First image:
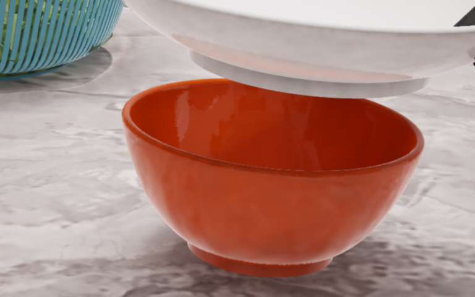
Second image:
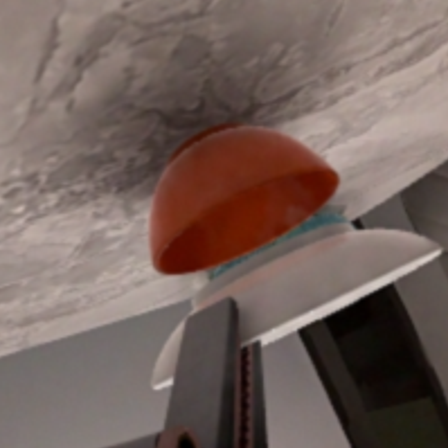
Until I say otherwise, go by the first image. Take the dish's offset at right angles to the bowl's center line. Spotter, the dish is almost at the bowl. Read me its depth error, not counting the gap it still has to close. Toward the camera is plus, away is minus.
+18.9 mm

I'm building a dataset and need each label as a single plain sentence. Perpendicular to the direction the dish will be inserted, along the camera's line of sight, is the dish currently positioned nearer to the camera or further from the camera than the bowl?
It is positioned nearer to the camera.

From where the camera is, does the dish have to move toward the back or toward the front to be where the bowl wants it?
back

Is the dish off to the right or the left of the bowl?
It's off to the right.

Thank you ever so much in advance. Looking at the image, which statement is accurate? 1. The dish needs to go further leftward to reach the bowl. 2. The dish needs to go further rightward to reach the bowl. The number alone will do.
1
